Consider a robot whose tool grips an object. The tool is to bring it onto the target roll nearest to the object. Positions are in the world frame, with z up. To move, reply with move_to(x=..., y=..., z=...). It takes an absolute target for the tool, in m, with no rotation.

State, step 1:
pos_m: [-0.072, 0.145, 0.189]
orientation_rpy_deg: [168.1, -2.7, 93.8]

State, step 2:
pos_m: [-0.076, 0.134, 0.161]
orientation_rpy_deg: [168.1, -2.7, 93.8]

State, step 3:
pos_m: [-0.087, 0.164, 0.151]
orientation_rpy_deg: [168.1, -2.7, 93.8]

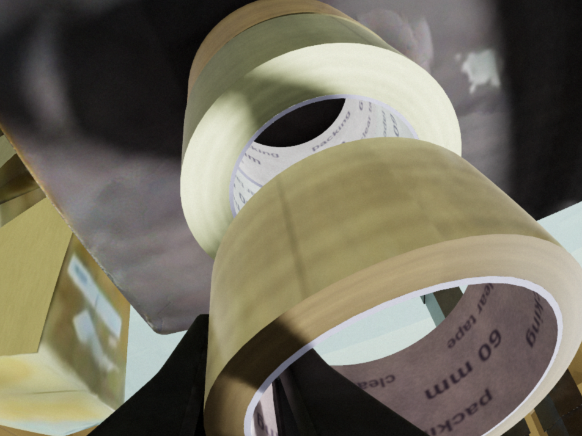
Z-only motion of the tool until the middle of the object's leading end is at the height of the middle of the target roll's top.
move_to(x=-0.087, y=0.164, z=0.108)

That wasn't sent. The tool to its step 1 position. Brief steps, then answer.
Now at [-0.087, 0.164, 0.151]
Move by [0.015, -0.019, 0.038]
x: -0.087 + 0.015 = -0.072
y: 0.164 - 0.019 = 0.145
z: 0.151 + 0.038 = 0.189
Final answer: move_to(x=-0.072, y=0.145, z=0.189)

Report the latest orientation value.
[168.1, -2.7, 93.8]
